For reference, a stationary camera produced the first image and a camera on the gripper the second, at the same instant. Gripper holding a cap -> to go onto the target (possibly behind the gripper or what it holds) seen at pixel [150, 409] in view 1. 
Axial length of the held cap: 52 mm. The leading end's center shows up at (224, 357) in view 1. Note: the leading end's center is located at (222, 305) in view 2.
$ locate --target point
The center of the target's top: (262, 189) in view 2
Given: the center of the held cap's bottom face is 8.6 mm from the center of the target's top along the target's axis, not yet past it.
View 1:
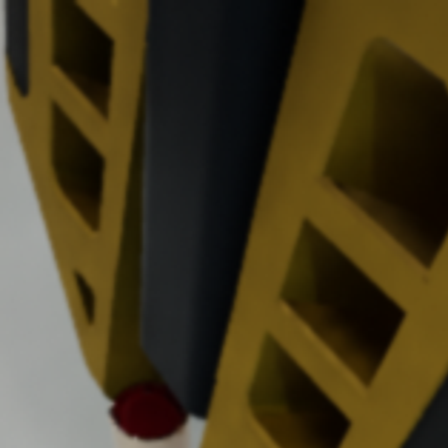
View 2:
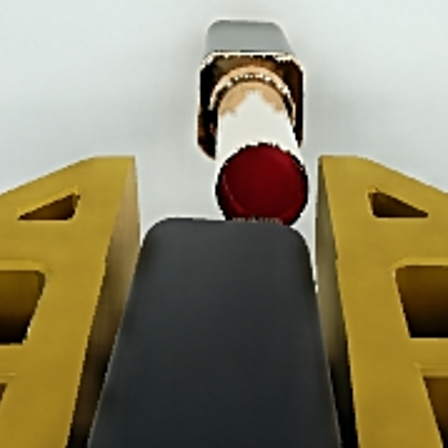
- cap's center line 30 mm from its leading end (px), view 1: (263, 100)
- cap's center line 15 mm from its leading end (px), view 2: (217, 412)
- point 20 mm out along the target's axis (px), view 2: (273, 267)
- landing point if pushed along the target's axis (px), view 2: (222, 268)
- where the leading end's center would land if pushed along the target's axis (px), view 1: (222, 405)
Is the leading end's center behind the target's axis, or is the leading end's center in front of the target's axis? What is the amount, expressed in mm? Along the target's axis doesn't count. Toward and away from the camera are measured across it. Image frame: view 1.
behind, 0.5 mm
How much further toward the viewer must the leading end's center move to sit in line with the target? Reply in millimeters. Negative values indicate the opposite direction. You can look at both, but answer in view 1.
0.5
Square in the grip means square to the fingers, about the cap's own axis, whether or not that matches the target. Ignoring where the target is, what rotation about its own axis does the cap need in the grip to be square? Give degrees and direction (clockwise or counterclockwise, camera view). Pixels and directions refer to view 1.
2.7° counterclockwise
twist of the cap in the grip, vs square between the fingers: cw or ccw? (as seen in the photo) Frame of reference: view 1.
cw
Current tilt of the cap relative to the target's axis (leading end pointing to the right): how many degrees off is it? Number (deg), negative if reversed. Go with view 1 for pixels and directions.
-4.1
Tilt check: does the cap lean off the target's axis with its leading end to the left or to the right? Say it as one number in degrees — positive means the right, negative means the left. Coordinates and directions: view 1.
-4.1
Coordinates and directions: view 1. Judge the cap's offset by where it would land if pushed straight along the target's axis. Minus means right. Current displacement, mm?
-8.3 mm
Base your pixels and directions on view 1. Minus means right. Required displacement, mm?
8.3 mm
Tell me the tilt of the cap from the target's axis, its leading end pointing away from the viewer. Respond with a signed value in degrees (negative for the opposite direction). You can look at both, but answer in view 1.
-1.0
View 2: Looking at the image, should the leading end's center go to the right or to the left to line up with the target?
right
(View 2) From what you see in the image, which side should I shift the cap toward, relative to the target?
The right
